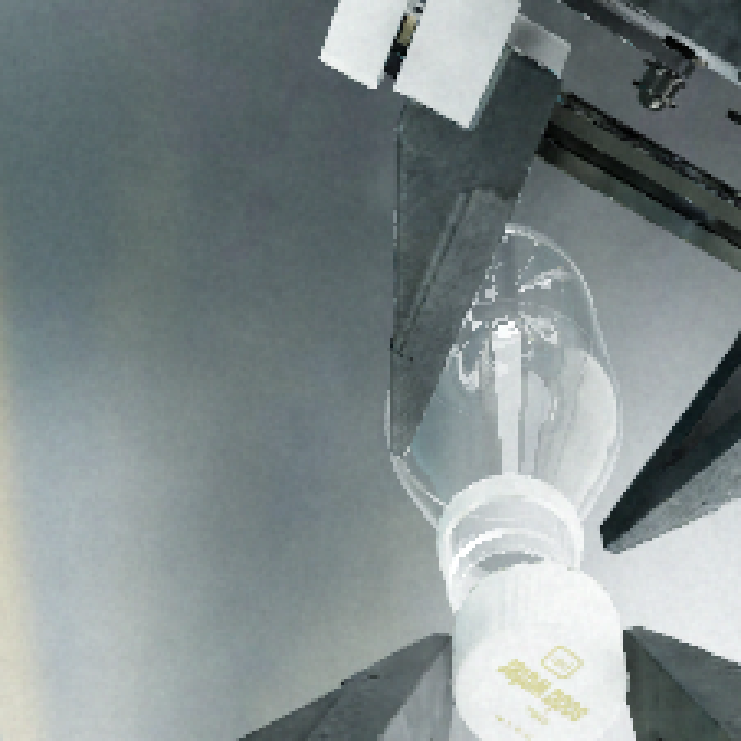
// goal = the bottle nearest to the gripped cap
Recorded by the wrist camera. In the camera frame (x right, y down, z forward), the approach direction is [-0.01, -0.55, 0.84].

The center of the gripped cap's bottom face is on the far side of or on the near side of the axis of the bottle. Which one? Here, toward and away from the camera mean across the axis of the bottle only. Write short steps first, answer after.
Leading end at [536, 631], bottle at [512, 598]
Gap along the axis ≈ 14.8 mm
Pushed straight on, it lands at [533, 587]
Its miss has a component of 9.9 px to the near side
Scale that way ≈ 4.18 px/mm
Offset = 9.9 / 4.18 = 2.4 mm
Final answer: near side

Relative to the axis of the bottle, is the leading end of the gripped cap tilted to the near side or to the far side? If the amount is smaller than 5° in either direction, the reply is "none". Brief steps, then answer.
Leading end at [536, 631]
10 mm back along its center line: [538, 664]
If it were straight, that would be at [539, 665]
The difference has a component of 1.0 px to the near side
At about 4.48 px/mm, that's 1.0 / 4.48 = 0.2 mm
Its tail end leans asin(0.2 / 10) = 1° that way, so its leading end points to the far side
Final answer: none

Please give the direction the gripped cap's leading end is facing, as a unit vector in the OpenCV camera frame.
[0.01, -0.53, 0.85]
